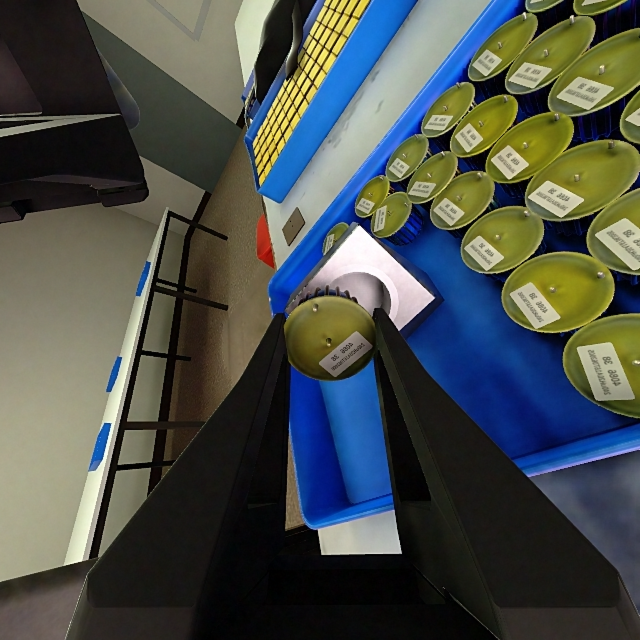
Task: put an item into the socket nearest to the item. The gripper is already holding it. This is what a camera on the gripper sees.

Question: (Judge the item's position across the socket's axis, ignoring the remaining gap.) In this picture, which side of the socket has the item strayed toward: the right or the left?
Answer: It has strayed toward the left.

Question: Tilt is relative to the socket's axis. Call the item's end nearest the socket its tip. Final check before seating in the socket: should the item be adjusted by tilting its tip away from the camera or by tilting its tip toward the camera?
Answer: It should be adjusted by tilting its tip 2° away from the camera.
